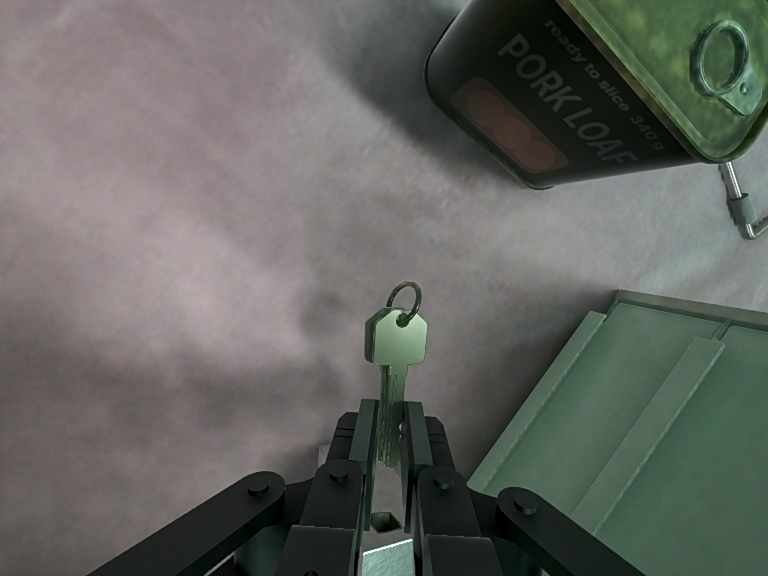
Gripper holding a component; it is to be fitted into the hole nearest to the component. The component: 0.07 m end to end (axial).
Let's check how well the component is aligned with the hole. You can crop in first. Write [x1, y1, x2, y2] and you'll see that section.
[240, 356, 460, 576]
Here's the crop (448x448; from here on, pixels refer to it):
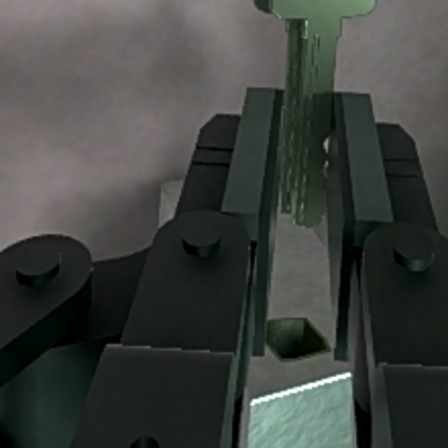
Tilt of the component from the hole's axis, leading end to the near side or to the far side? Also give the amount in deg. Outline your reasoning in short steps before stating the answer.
If it were straight, the component would be seen about 57° from end-on
It's seen about 57° from end-on
Its tail end leans 57 - 57 = 0°
=> 0 degrees
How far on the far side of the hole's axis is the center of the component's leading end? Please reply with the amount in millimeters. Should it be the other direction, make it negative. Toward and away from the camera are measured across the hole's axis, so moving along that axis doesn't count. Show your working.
Leading end at [298, 220], hole at [291, 337]
Gap along the axis ≈ 20.0 mm
Pushed straight in, it lands at [289, 317]
Its miss has a component of 19.0 px to the far side
Scale that way ≈ 4.08 px/mm
Offset = 19.0 / 4.08 = 4.7 mm
=> 4.7
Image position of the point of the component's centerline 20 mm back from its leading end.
[305, 118]
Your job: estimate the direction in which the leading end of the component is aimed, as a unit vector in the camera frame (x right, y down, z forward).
[-0.06, 0.99, 0.12]
